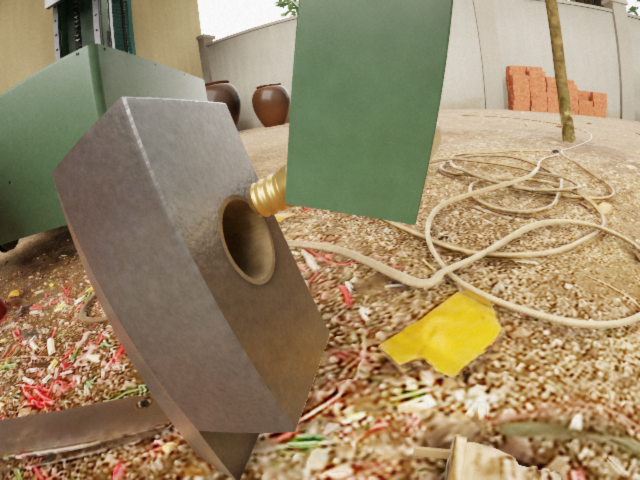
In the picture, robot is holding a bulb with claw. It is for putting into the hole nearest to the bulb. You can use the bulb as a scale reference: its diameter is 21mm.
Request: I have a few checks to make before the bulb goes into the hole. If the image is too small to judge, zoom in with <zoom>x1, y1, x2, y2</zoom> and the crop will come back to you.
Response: <zoom>140, 50, 480, 390</zoom>
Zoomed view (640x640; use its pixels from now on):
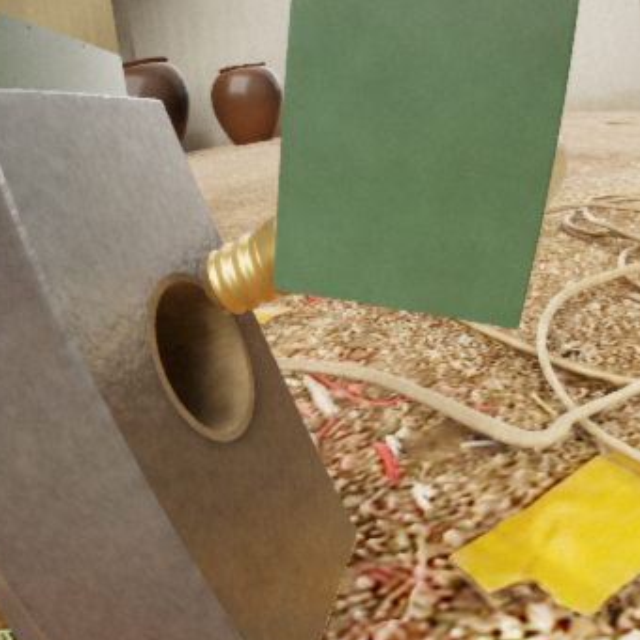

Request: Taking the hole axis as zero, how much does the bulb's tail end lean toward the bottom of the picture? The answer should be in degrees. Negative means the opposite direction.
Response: -1

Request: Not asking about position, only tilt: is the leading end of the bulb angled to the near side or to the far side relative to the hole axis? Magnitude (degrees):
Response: 2 deg to the far side

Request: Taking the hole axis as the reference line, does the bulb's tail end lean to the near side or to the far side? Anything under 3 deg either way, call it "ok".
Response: ok

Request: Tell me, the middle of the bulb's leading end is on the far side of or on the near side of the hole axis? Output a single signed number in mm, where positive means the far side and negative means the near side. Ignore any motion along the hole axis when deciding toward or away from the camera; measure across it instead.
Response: -0.6

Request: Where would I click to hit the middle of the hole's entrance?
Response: (206, 354)

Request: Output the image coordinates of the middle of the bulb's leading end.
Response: (210, 289)

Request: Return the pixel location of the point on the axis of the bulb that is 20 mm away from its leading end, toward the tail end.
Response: (344, 230)

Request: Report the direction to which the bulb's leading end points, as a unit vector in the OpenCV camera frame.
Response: [-0.88, 0.31, 0.35]

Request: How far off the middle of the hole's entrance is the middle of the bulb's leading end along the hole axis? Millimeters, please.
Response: 4.8 mm

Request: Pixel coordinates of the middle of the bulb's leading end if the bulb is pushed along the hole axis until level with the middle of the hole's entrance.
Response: (182, 302)

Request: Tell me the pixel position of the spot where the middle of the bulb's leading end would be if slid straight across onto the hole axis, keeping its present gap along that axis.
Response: (234, 344)
